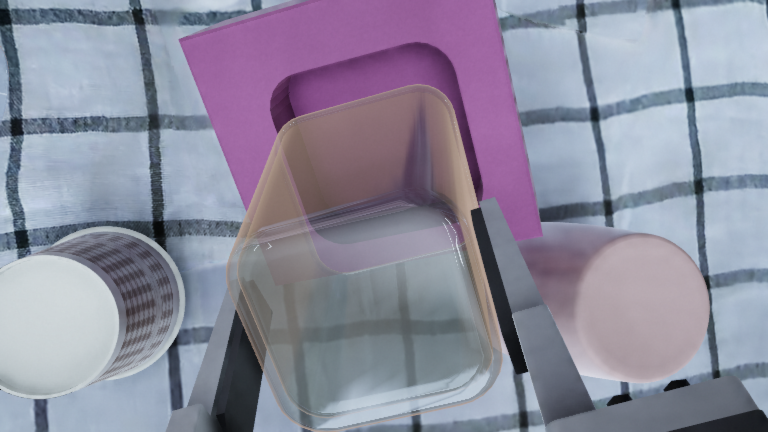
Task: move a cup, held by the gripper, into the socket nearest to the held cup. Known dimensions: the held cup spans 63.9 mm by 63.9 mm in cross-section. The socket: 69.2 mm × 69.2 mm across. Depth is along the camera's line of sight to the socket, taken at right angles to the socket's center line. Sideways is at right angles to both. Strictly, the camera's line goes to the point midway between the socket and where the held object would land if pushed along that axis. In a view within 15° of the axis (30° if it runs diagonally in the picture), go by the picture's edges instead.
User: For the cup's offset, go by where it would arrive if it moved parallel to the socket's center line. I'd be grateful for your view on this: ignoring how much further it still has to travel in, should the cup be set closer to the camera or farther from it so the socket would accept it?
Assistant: closer
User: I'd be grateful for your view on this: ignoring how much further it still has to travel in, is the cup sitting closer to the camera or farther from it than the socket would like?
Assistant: farther
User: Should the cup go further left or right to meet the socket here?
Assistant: left
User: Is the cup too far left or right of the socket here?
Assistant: right
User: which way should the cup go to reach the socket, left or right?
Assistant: left
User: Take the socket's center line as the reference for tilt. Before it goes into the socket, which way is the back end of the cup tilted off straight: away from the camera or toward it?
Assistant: The back end is tilted 4° toward the camera.
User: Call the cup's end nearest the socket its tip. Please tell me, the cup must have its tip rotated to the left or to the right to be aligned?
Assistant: To the right.
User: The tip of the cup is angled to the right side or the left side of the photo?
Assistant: It is angled to the left side.
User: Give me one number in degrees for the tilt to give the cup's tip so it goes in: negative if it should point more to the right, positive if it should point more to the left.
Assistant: -6°
